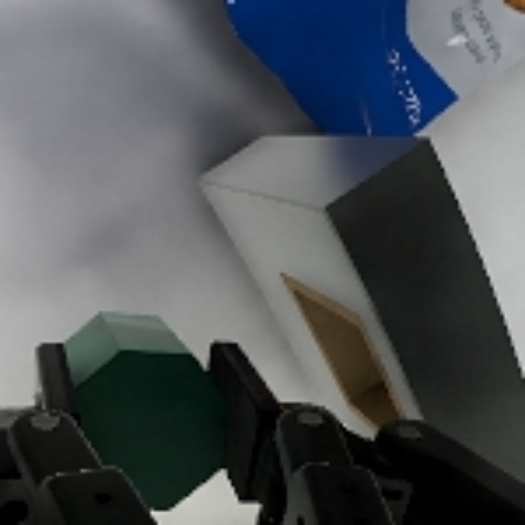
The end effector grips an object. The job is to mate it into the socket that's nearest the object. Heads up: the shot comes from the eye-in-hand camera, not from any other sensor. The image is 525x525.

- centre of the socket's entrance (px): (354, 370)
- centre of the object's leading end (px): (192, 356)
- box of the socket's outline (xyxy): [291, 287, 419, 464]
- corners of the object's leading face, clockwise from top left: (153, 310), (189, 349), (238, 410), (195, 361)
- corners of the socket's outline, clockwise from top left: (291, 287), (358, 326), (419, 464), (350, 403)
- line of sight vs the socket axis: 77.7°
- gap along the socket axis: 36 mm
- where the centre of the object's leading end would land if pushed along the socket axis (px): (315, 275)
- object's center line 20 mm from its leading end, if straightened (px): (122, 400)

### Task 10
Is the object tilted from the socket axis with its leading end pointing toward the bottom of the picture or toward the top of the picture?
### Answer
up

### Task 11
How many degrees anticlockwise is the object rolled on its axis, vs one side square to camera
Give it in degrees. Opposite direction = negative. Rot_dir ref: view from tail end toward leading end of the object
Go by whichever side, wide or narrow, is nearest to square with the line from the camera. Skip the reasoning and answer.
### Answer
-20.8

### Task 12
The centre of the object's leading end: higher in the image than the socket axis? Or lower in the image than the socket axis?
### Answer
higher

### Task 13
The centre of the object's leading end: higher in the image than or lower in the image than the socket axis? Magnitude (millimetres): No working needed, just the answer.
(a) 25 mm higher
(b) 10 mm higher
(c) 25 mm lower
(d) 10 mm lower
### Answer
a

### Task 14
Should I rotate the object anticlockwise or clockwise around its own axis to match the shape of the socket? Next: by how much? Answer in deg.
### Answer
0.5° clockwise

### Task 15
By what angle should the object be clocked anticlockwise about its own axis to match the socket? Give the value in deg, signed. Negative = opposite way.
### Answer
-0.5

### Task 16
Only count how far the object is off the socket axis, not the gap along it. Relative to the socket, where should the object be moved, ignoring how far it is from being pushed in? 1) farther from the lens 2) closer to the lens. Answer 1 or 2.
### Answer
1

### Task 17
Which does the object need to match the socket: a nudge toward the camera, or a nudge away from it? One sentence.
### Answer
It needs a nudge away from the camera.
